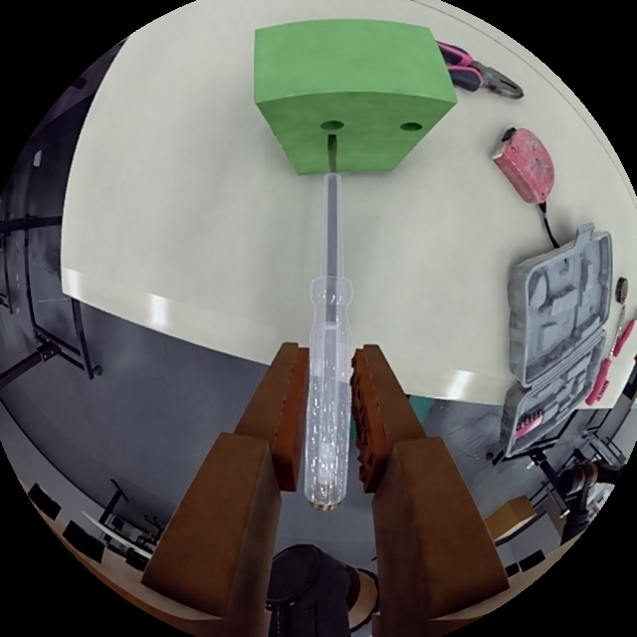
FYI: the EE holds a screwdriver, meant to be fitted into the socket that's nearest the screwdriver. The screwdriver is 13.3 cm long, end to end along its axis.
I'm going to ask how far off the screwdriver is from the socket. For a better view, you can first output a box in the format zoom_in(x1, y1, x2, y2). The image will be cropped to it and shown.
zoom_in(270, 100, 380, 210)
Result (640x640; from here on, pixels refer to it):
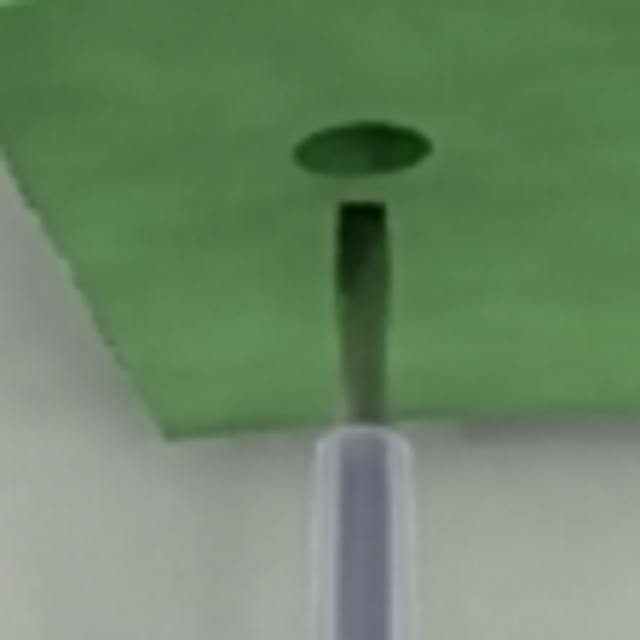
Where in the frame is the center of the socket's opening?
x=361, y=151
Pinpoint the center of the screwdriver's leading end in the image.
x=362, y=203
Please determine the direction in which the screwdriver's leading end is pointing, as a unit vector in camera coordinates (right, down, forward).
[0.02, -1.00, 0.07]
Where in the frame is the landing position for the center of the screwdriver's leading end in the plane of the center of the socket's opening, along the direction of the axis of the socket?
x=359, y=183
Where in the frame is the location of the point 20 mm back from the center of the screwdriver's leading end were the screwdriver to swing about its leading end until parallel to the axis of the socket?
x=390, y=467
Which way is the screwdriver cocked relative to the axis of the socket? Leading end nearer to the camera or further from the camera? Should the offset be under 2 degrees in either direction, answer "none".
further
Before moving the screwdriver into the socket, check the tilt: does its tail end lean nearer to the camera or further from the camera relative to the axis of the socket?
nearer
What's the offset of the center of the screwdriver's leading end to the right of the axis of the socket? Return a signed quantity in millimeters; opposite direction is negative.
0
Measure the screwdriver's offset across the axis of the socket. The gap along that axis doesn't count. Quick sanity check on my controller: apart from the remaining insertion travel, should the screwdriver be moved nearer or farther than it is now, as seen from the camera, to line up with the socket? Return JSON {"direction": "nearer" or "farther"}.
{"direction": "nearer"}
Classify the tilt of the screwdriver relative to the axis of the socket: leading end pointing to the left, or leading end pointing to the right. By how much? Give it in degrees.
4 degrees right
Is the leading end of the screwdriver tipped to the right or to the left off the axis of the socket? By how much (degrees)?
4 degrees right
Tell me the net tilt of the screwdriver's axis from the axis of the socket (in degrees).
23
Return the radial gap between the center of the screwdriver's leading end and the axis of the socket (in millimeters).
5
